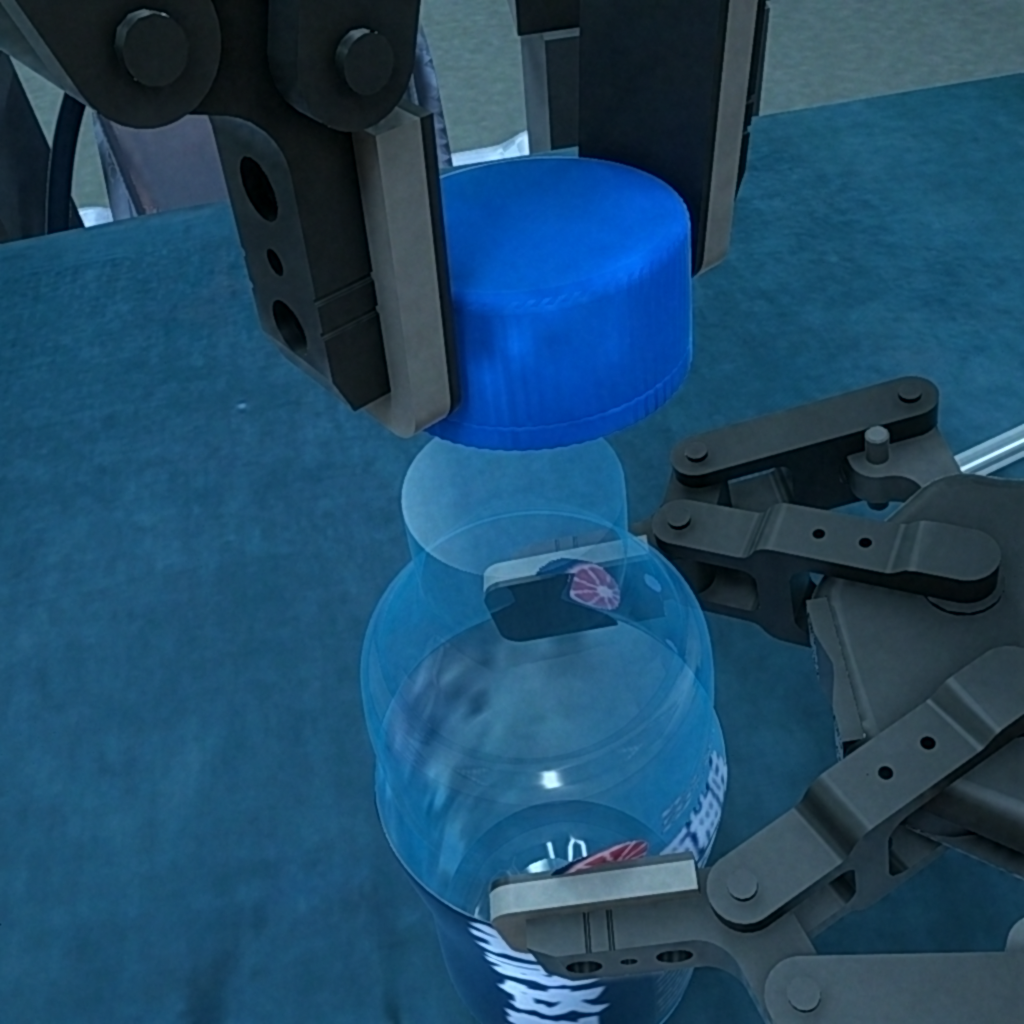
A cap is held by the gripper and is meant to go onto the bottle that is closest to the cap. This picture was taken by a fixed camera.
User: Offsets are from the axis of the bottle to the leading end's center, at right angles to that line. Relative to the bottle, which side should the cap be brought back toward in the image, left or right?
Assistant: Left
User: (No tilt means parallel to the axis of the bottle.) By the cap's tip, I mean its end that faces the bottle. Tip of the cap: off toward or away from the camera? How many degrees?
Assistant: Toward, 10°
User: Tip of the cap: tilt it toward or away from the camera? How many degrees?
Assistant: Away, 10°
